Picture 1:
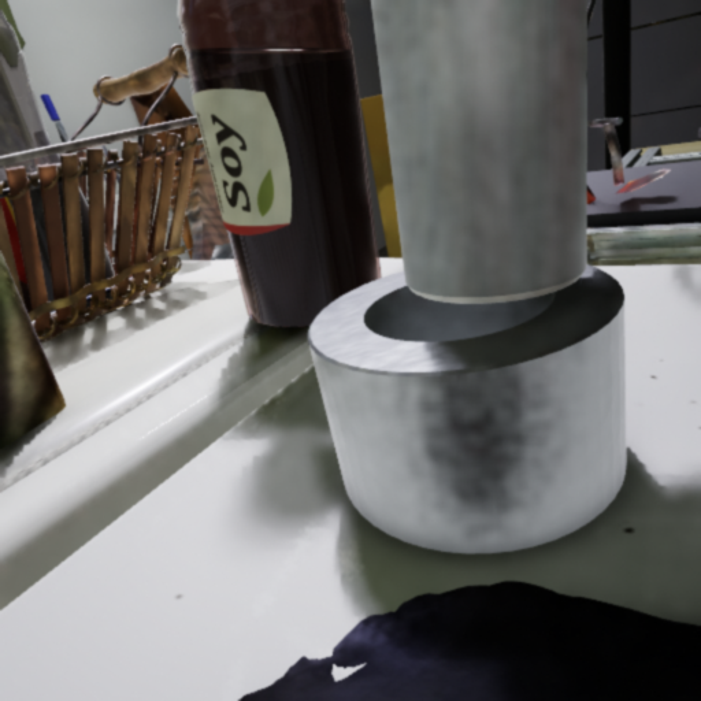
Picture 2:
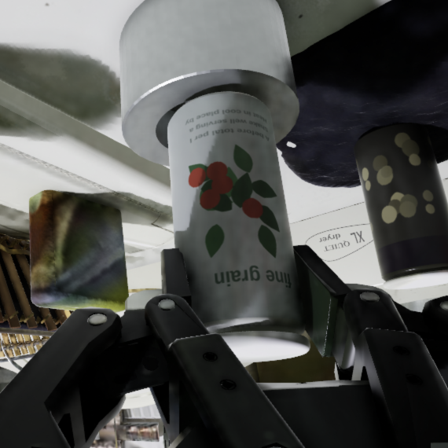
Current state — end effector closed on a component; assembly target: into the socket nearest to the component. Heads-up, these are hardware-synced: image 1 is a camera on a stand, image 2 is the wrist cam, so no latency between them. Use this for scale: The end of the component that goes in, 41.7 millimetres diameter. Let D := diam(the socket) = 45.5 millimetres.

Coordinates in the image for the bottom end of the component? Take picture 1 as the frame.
[493, 279]

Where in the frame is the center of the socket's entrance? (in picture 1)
[455, 302]

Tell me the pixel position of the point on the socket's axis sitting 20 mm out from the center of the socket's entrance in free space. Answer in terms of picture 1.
[444, 221]

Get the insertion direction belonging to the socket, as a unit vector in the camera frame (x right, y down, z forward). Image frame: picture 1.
[0.20, 0.90, 0.39]

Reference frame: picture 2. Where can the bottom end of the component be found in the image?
[218, 122]

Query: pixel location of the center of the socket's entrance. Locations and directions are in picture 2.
[208, 128]

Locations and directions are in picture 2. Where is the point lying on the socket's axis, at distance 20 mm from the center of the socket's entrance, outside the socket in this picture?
[213, 170]

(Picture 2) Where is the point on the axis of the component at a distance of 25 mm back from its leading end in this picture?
[223, 177]

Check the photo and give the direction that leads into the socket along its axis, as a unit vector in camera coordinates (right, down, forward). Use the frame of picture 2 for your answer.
[-0.04, -0.94, 0.33]

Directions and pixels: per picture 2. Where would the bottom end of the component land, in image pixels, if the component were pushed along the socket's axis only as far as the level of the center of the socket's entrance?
[217, 115]

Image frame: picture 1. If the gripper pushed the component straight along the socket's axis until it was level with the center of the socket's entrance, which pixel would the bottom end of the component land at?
[495, 293]

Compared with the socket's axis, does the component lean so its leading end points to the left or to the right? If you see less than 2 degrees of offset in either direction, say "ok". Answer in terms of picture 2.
ok

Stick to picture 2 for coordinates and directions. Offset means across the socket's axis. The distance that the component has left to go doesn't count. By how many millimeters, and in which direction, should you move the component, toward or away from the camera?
9 mm away from the camera

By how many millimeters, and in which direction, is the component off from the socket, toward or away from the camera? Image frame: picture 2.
9 mm toward the camera

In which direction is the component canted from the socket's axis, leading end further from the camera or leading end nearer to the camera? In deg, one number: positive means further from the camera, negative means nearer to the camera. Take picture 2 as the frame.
3

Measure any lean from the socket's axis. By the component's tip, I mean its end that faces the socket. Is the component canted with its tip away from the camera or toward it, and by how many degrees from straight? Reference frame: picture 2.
Tip away from the camera, 3°
